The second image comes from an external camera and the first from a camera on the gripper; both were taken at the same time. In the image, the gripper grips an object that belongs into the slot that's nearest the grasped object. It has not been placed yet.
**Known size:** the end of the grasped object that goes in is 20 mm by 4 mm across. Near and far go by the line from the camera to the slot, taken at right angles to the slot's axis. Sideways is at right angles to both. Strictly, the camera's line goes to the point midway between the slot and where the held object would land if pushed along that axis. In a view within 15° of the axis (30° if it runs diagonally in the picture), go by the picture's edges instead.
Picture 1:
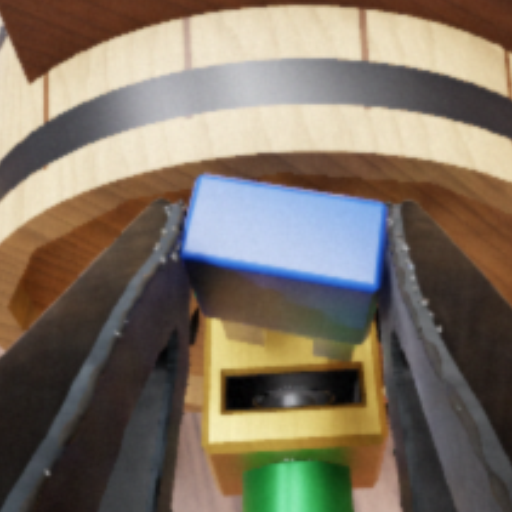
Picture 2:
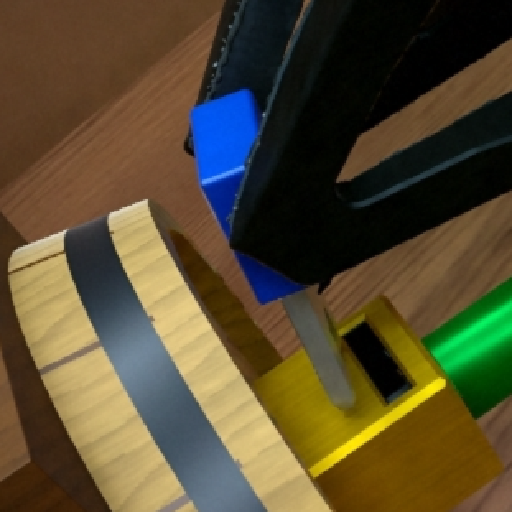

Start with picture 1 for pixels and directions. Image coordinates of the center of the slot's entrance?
(292, 387)
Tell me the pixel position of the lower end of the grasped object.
(290, 341)
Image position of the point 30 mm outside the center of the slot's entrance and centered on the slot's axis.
(287, 307)
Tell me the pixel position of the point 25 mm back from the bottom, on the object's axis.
(288, 296)
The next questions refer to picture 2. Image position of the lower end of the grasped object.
(339, 373)
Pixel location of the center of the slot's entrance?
(374, 358)
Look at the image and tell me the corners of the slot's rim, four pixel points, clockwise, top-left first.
(338, 333), (363, 315), (413, 384), (385, 403)
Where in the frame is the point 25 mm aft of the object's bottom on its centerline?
(287, 264)
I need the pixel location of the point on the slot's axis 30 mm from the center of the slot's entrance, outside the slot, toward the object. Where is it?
(293, 238)
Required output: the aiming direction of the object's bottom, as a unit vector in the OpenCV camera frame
[0.25, 0.75, 0.61]
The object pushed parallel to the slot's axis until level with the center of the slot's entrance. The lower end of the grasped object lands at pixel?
(343, 379)
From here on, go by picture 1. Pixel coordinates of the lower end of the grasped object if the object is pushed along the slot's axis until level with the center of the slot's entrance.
(291, 345)
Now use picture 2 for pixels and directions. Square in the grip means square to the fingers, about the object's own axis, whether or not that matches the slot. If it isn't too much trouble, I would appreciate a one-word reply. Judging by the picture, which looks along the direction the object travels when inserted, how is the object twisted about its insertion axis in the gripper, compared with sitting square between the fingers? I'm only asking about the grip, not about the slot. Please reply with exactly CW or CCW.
CW
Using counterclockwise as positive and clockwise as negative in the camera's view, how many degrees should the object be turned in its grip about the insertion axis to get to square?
+9°
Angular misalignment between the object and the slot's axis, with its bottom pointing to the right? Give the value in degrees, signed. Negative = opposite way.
-8
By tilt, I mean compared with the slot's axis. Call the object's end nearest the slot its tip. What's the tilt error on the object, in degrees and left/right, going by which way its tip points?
8° left
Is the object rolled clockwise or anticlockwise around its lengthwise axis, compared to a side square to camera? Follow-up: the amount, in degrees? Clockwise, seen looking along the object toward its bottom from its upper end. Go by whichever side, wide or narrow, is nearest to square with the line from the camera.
8° clockwise
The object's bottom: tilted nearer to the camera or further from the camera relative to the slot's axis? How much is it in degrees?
0°
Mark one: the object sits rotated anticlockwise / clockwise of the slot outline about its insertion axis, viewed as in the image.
clockwise
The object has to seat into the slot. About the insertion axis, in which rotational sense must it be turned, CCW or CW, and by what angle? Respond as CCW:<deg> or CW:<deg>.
CCW:12
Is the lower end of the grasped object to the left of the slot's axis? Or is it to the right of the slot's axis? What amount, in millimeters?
6 mm left
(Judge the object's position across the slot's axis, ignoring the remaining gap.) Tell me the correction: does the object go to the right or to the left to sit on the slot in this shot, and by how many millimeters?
To the right, 6 millimeters
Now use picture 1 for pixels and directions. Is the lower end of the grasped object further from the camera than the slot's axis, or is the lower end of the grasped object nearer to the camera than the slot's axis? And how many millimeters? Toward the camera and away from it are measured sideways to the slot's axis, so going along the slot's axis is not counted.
6 mm further
